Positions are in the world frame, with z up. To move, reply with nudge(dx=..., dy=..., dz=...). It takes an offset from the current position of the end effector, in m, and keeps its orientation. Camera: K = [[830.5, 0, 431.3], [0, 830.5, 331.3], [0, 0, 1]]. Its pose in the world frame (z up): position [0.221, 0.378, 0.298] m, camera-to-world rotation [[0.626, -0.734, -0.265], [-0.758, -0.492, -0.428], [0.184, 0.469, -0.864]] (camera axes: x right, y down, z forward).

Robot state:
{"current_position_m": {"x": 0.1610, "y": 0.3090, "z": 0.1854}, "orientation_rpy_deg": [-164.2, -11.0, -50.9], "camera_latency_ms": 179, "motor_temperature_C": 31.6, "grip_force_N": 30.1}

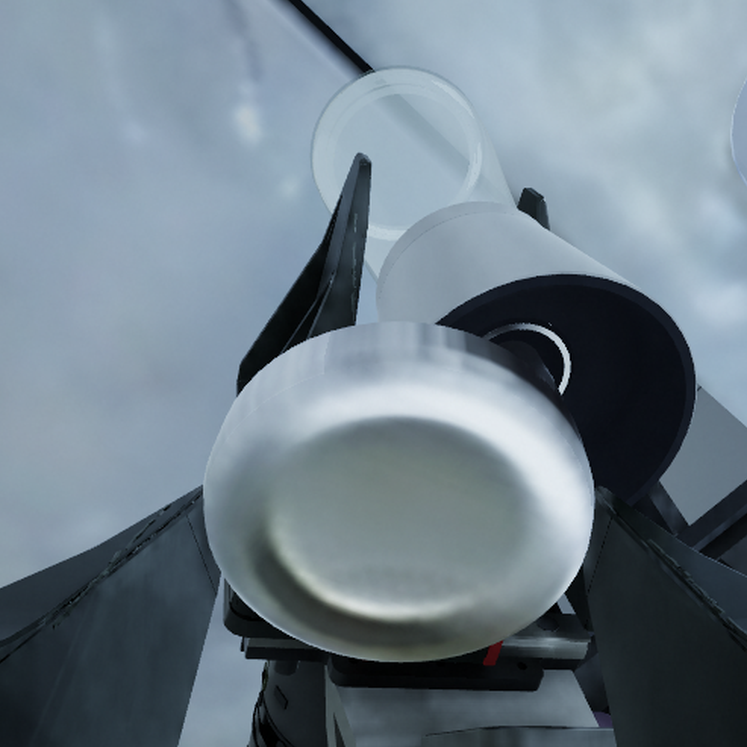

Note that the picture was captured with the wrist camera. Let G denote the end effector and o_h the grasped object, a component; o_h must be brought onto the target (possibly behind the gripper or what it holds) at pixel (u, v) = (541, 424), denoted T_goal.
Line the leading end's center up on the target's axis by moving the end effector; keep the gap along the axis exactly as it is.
nudge(dx=0.0208, dy=-0.0184, dz=0.0000)

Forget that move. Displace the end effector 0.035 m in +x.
nudge(dx=0.0350, dy=0.0000, dz=0.0000)
